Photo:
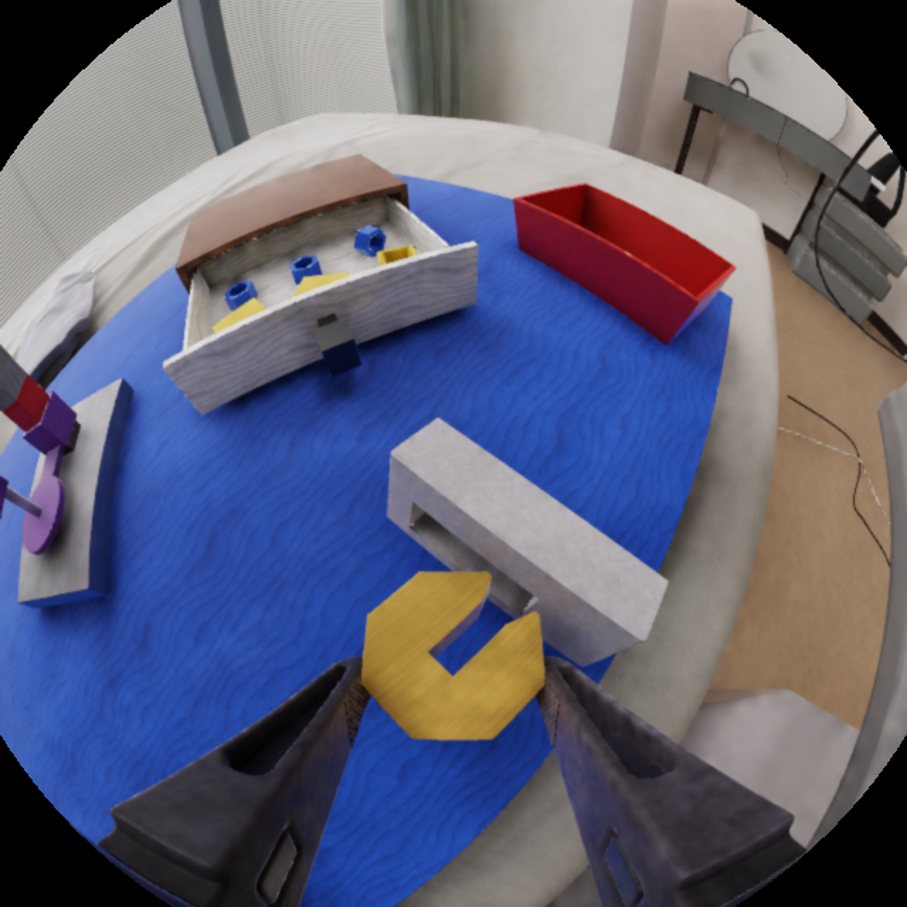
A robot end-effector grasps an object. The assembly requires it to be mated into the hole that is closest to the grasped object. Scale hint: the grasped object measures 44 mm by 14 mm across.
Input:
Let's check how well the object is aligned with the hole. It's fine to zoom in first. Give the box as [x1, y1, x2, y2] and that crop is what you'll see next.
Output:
[320, 410, 740, 830]
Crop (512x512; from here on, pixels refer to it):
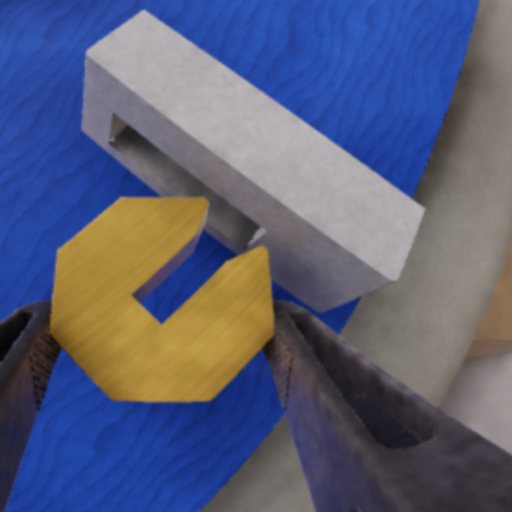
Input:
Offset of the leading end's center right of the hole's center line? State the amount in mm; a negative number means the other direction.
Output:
+17
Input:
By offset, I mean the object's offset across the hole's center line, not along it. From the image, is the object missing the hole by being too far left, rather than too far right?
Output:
No
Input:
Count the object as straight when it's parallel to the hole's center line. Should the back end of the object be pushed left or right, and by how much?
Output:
Right, 6°
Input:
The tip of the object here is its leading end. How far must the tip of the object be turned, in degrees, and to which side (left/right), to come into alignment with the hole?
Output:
6 degrees, left
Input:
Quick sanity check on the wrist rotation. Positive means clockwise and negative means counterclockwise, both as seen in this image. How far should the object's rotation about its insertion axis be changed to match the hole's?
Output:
8°
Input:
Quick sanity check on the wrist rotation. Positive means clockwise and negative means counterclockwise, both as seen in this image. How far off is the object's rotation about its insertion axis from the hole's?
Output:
-8°
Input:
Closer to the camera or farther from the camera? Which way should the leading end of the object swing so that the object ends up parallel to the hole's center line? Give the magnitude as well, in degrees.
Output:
farther, 8°
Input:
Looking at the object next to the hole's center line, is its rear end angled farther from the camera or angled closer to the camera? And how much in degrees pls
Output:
farther, 8°
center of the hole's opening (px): (180, 184)
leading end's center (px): (231, 233)
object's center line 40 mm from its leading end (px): (99, 356)
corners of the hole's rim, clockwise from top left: (112, 111), (266, 230), (244, 250), (108, 143)
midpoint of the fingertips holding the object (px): (162, 326)
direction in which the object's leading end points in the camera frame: [0.71, -0.54, 0.46]
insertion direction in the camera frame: [0.62, -0.51, 0.60]
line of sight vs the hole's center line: 63°
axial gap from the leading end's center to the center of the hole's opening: 3 mm
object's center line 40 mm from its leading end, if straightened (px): (115, 370)
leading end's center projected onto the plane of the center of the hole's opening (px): (239, 222)
